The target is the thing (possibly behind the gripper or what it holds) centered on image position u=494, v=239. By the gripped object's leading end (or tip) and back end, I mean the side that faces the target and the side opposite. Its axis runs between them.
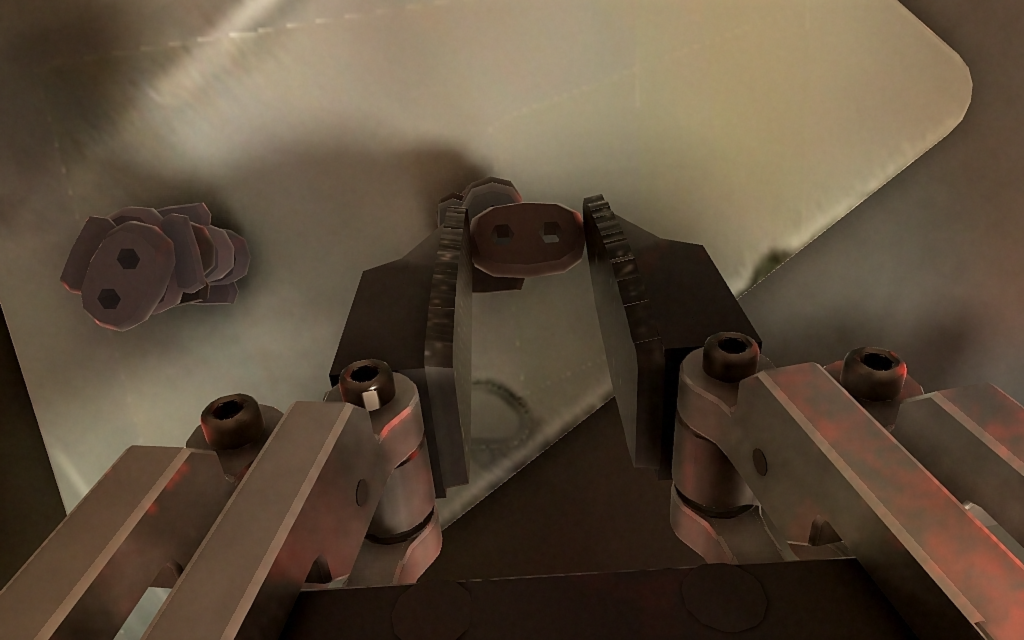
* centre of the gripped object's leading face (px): [527, 246]
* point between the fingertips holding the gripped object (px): [525, 226]
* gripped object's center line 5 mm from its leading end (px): [526, 237]
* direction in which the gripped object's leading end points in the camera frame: [0.04, 0.23, 0.97]

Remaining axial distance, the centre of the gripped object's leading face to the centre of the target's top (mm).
Unclear from nearly end-on: about 1 to 16 mm. A side view would help.
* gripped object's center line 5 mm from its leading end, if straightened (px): [527, 248]
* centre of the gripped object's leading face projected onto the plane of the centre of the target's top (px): [526, 243]

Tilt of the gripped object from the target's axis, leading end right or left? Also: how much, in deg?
right, 2°

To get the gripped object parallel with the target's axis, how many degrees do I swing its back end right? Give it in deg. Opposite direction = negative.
2

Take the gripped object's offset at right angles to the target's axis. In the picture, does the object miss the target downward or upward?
It misses downward in the picture.

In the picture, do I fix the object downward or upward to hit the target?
Fix it upward in the picture.

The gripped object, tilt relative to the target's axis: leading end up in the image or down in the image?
down

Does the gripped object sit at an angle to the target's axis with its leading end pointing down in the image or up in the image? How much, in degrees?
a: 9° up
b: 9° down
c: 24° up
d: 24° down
d
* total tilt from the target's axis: 24°
